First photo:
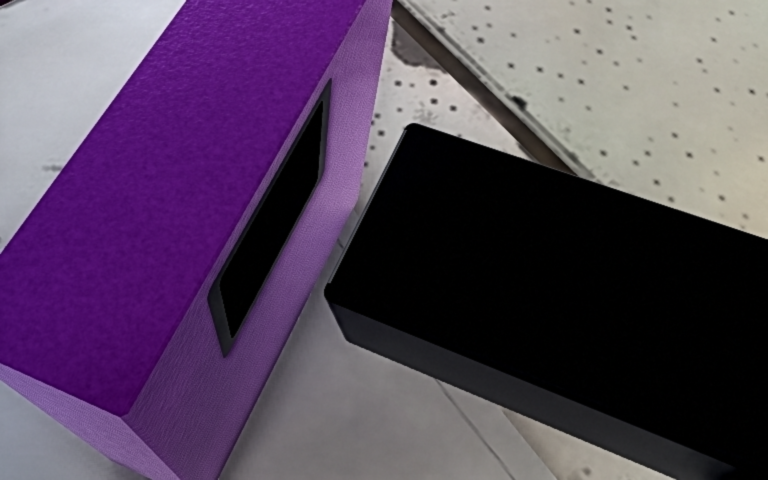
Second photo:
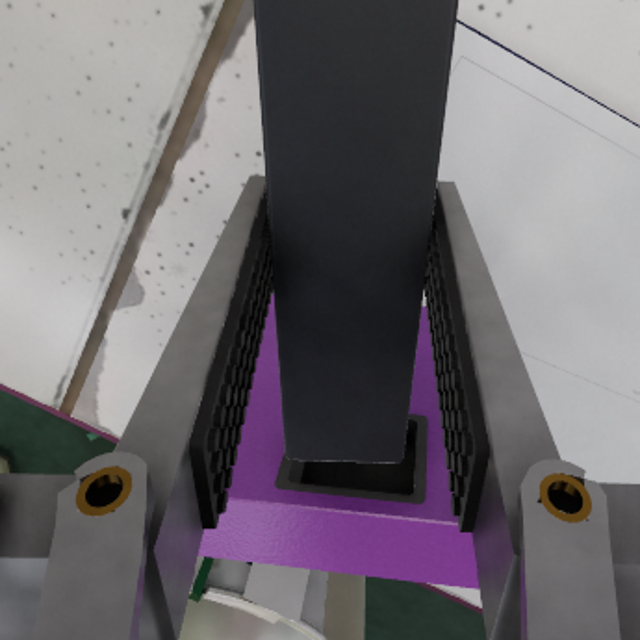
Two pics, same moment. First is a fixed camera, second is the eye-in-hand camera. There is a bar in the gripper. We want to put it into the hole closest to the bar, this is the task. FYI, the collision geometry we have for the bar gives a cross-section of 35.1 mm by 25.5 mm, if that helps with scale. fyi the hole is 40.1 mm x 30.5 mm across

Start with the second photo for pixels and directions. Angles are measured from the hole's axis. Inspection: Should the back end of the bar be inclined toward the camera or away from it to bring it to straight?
The back end should be inclined 10° away from the camera.
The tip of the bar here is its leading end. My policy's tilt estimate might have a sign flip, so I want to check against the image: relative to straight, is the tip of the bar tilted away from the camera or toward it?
The tip is tilted away from the camera.
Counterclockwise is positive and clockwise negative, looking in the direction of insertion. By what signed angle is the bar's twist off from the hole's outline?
+6°
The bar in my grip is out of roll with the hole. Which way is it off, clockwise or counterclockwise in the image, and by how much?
Counterclockwise, by 6°.
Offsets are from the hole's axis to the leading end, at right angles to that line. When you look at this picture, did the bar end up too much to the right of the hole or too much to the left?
left
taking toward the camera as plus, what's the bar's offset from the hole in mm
+7.0 mm
